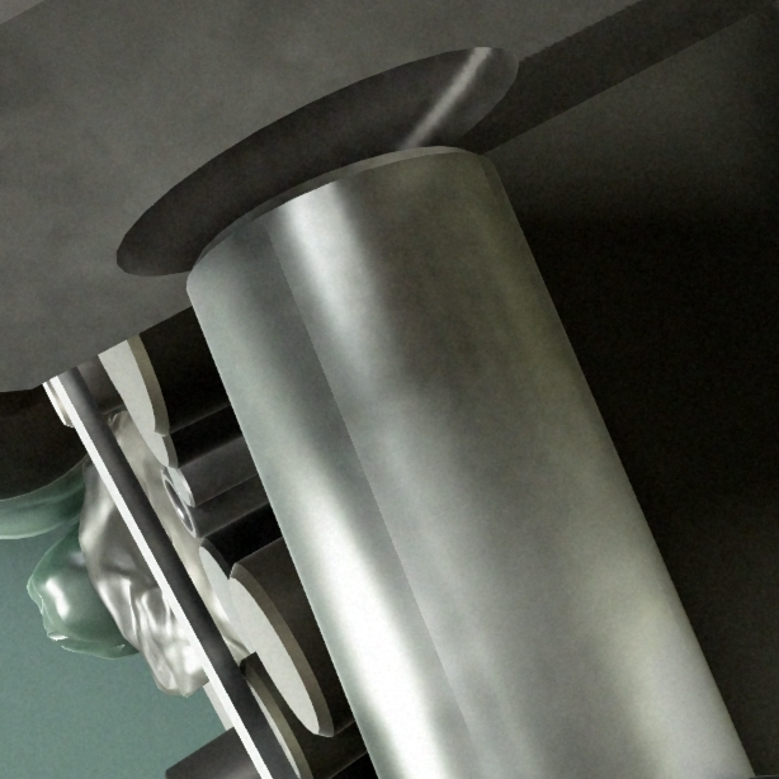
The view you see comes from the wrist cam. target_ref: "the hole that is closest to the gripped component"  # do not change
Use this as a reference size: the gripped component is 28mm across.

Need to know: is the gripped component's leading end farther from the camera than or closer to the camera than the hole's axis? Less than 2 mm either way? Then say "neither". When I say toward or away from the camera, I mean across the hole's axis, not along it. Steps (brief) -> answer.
Leading end at [338, 223], hole at [322, 174]
Gap along the axis ≈ 1.9 mm
Pushed straight in, it lands at [328, 203]
Its miss has a component of 27.8 px farther from the camera
Scale that way ≈ 2.78 px/mm
Offset = 27.8 / 2.78 = 10.0 mm
Answer: Farther
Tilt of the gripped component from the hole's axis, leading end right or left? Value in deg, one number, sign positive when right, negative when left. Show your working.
Leading end at [338, 223]
30 mm back along its center line: [472, 549]
If it were straight, that would be at [494, 532]
The difference has a component of 27.2 px left
At about 11.7 px/mm, that's 27.2 / 11.7 = 2.3 mm
Its back end leans asin(2.3 / 30) = 4° that way, so its leading end points right
Answer: 4
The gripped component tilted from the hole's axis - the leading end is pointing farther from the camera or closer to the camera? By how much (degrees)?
Farther, 6 degrees
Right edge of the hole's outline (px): [517, 74]
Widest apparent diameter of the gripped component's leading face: 330 px
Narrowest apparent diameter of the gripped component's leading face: 96 px
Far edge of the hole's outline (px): [340, 212]
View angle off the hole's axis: 77 degrees
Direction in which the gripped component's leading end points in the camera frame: [-0.38, -0.92, 0.08]
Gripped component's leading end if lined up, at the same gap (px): [334, 198]
